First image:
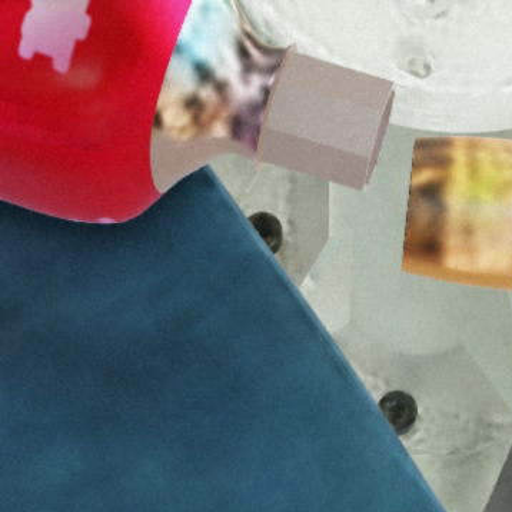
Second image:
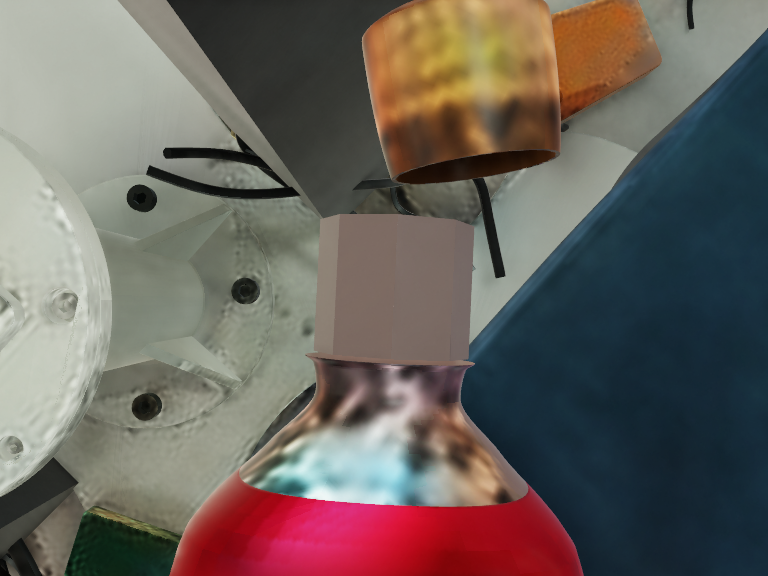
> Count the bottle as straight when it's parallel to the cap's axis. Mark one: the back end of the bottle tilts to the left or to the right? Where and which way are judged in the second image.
left
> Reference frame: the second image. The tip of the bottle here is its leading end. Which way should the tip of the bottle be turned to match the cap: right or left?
Left
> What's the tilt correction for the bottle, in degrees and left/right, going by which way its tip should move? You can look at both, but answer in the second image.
11° left
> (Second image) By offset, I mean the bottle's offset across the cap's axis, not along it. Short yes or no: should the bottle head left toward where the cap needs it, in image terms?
No
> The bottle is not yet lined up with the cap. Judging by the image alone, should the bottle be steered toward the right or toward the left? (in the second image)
Toward the right
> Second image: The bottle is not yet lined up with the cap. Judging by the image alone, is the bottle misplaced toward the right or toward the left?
Toward the left
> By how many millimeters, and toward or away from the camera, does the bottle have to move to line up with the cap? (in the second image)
1.5 mm away from the camera.
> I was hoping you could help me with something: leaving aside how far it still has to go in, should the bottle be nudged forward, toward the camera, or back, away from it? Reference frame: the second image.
back
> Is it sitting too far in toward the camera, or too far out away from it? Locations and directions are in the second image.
Too far in toward the camera
